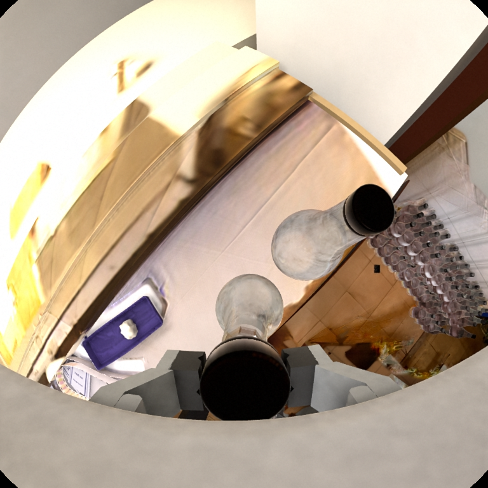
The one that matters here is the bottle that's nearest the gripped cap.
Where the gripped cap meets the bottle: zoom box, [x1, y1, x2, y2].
[180, 280, 350, 450]
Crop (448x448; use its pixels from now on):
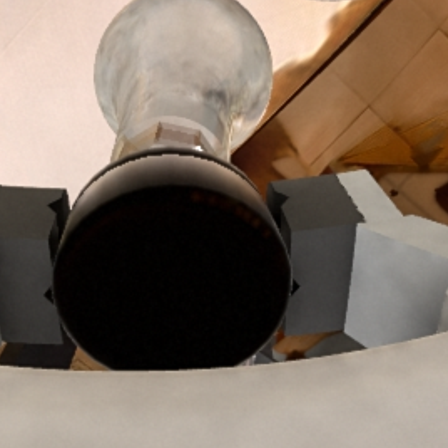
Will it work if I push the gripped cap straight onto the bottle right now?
Not yet. Tilt the gripped cap's back end 4.5° to the left, pivoting on its leading end. Shift the gripped cap 2 mm to the left and 7 mm away from the viewer. Then push it straight on.
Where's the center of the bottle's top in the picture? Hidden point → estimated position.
x=165, y=191
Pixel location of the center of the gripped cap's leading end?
x=169, y=239
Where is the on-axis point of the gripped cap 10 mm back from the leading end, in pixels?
x=171, y=270
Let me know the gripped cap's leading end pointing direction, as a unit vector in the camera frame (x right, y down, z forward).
[-0.02, 0.11, 0.99]
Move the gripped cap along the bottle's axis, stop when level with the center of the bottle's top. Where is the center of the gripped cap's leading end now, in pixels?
x=179, y=163
